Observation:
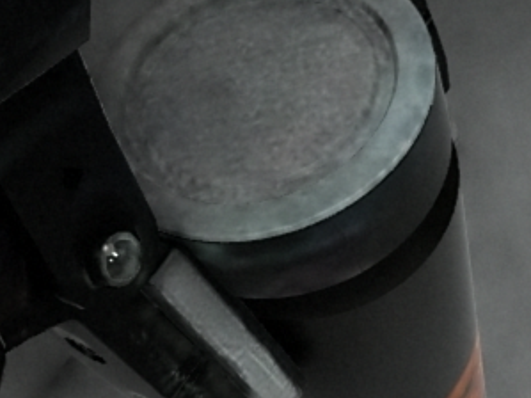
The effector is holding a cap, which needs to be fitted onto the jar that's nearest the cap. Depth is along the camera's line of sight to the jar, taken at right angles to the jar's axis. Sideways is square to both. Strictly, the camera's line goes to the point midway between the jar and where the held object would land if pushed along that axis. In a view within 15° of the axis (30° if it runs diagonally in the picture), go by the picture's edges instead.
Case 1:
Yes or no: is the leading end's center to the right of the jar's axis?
No

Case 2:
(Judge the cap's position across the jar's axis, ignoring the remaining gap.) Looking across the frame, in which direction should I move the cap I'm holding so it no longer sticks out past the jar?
To the right.

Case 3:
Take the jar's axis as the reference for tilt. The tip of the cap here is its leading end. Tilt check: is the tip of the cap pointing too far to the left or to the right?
right

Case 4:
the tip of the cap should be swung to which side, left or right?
left

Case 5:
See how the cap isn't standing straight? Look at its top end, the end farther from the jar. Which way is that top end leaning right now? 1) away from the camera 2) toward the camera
1

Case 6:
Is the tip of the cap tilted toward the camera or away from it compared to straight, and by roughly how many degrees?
Toward the camera, 3°

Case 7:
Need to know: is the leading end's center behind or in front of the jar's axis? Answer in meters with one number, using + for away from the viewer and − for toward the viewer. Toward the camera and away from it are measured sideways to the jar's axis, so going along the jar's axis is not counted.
-0.0015
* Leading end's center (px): (288,154)
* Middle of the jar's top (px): (306,181)
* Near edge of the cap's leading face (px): (336,284)
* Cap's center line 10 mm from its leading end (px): (263,100)
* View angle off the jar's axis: 36°
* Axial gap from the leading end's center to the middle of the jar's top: 0.0087 m
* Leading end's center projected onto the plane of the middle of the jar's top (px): (303,192)
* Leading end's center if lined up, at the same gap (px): (292,142)
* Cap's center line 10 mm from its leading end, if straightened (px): (269,102)
